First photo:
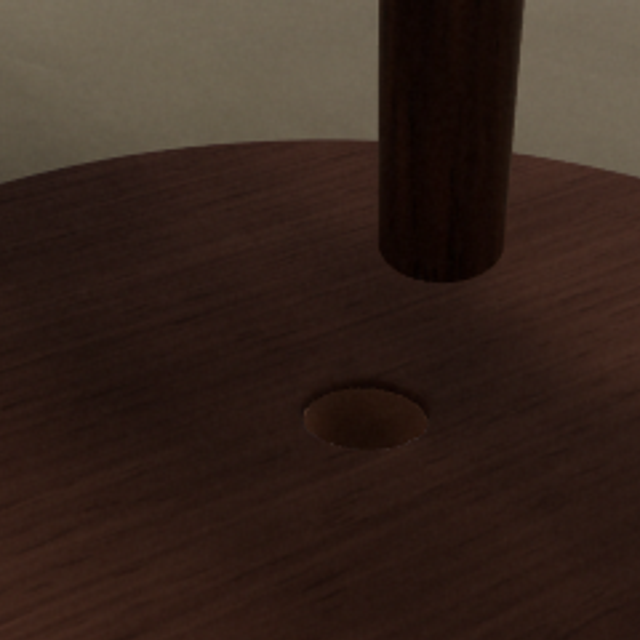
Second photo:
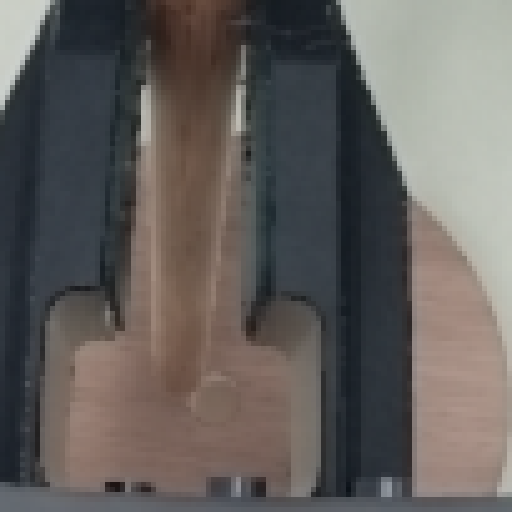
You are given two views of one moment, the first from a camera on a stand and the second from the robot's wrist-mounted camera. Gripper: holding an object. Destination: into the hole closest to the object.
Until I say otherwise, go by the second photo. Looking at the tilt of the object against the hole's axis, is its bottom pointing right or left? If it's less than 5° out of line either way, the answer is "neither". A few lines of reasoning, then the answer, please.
Bottom at [179, 371]
50 mm back along its center line: [183, 295]
If it were straight, that would be at [143, 316]
The difference has a component of 39.1 px right
At about 5.21 px/mm, that's 39.1 / 5.21 = 7.5 mm
Its top leans asin(7.5 / 50) = 9° that way, so its bottom points left
Answer: left
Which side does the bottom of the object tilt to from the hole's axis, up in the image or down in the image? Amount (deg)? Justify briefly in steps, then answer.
Bottom at [179, 371]
50 mm back along its center line: [183, 295]
If it were straight, that would be at [143, 316]
The difference has a component of 20.7 px up in the image
At about 5.03 px/mm, that's 20.7 / 5.03 = 4.1 mm
Its top leans asin(4.1 / 50) = 5° that way, so its bottom points down in the image
Answer: down, 5°
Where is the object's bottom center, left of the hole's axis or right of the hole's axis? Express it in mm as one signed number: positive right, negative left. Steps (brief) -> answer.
Bottom at [179, 371], hole at [213, 397]
Gap along the axis ≈ 17.1 mm
Pushed straight in, it lands at [189, 385]
Its miss has a component of 24.8 px left
Scale that way ≈ 4.06 px/mm
Offset = 24.8 / 4.06 = 6.1 mm
Answer: -6.1
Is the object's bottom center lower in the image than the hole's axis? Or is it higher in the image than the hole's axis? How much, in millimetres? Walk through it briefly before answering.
Bottom at [179, 371], hole at [213, 397]
Gap along the axis ≈ 17.1 mm
Pushed straight in, it lands at [189, 385]
Its miss has a component of 12.7 px up in the image
Scale that way ≈ 3.94 px/mm
Offset = 12.7 / 3.94 = 3.2 mm
Answer: higher, 3.2 mm
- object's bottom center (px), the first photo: [440, 248]
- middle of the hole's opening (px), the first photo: [365, 412]
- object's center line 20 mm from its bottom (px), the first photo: [448, 51]
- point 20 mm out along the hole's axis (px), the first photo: [373, 228]
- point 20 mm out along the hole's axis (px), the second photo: [204, 381]
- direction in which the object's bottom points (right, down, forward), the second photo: [-0.04, 0.56, 0.83]
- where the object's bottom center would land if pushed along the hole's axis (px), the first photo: [429, 402]
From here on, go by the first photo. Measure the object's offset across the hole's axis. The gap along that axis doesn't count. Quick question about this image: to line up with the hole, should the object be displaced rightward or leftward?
It should be displaced leftward.
